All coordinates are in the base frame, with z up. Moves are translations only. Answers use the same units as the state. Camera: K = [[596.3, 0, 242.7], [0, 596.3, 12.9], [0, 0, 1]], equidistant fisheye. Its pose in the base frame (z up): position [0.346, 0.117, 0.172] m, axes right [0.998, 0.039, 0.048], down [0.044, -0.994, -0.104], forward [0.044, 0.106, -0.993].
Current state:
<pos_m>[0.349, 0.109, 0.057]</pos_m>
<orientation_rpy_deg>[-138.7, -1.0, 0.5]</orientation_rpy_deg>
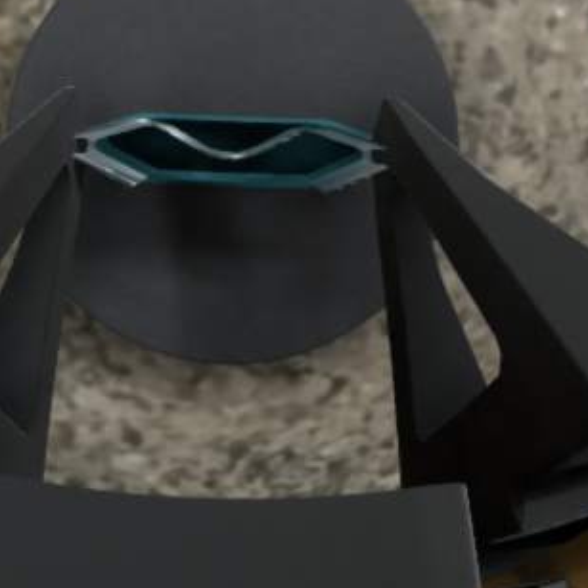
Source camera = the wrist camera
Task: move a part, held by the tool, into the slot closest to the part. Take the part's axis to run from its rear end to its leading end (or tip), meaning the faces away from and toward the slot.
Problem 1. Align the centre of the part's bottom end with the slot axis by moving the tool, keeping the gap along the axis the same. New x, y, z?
[0.351, 0.109, 0.057]

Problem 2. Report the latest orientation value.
[-138.7, -1.0, 0.5]
